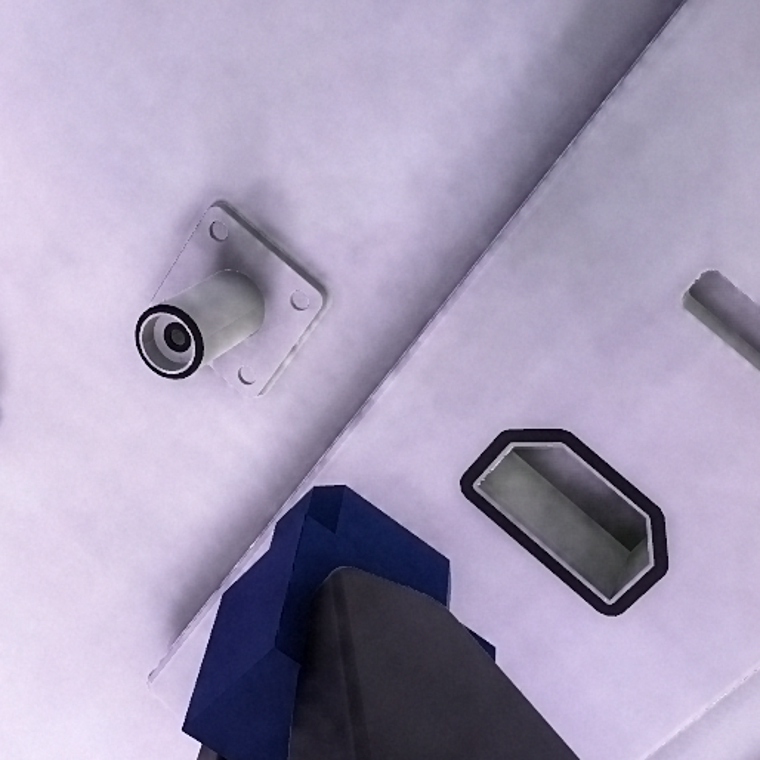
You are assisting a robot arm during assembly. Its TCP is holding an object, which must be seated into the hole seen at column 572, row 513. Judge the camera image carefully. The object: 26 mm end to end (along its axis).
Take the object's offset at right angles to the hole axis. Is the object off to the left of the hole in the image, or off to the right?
It's off to the left.

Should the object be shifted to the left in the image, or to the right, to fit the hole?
It should be shifted to the right.

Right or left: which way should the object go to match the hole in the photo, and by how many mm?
Right, 14.1 mm

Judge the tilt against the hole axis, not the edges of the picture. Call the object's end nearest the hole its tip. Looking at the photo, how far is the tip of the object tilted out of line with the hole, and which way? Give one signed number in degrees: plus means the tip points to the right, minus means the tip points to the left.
-15.6°

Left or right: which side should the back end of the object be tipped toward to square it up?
Left

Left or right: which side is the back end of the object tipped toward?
Right

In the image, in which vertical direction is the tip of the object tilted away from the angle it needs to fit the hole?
Up

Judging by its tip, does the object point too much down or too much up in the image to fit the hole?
up

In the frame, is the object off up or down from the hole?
up

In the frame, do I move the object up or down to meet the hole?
down
